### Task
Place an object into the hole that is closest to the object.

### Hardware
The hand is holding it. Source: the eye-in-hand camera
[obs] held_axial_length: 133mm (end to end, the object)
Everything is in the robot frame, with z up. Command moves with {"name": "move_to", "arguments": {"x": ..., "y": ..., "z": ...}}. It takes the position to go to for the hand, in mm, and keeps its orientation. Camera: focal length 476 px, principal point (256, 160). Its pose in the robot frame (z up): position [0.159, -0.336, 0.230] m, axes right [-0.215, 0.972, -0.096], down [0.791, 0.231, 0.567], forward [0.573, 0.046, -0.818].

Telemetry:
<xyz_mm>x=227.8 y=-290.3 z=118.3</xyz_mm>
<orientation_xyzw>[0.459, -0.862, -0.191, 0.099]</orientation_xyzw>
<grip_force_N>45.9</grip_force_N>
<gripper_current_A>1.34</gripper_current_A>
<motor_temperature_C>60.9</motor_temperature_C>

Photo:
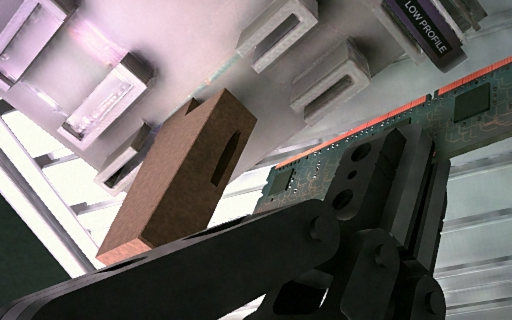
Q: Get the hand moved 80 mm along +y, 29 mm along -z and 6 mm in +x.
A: {"name": "move_to", "arguments": {"x": 233.8, "y": -210.3, "z": 89.3}}
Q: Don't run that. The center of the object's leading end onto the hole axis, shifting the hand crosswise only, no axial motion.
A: {"name": "move_to", "arguments": {"x": 215.8, "y": -300.6, "z": 104.2}}
